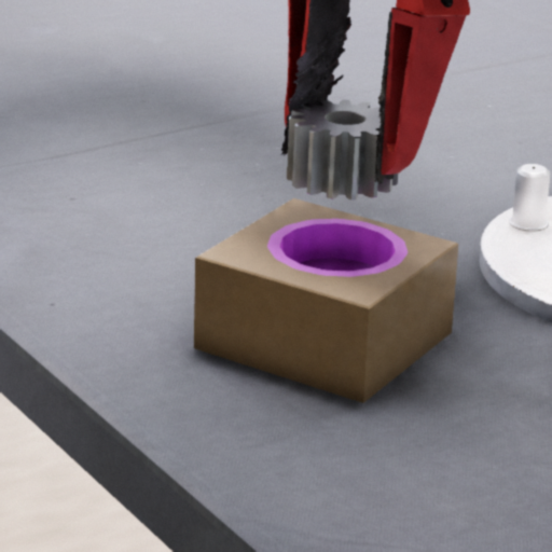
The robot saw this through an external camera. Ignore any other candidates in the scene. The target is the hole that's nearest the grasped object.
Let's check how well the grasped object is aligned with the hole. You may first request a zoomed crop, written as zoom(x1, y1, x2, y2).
zoom(180, 110, 460, 390)
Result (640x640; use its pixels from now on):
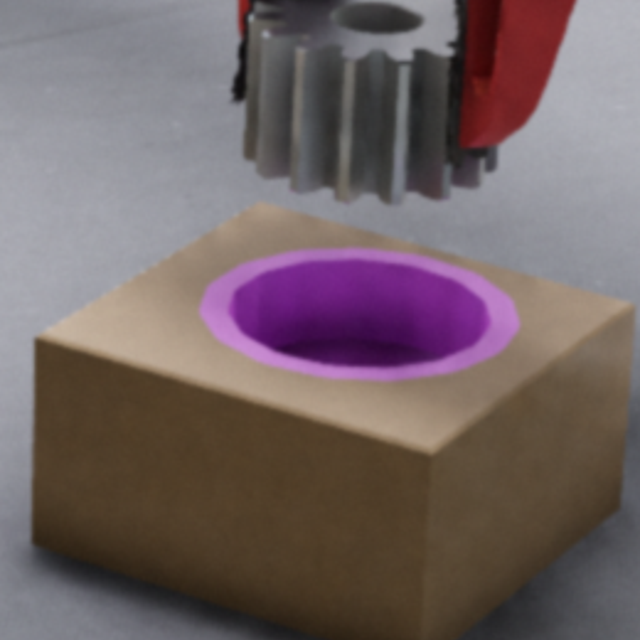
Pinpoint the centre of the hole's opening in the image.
(359, 312)
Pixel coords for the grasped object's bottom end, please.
(369, 159)
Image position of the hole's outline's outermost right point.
(491, 318)
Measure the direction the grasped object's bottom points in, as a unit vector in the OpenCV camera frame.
[-0.04, 0.91, 0.41]
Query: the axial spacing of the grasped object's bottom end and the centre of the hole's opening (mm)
24.9 mm
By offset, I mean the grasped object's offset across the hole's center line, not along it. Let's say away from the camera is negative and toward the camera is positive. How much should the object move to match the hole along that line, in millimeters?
+7.1 mm
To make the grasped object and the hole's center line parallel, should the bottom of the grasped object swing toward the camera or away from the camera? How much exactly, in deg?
away, 1 deg
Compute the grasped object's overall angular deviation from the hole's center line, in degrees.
1 deg
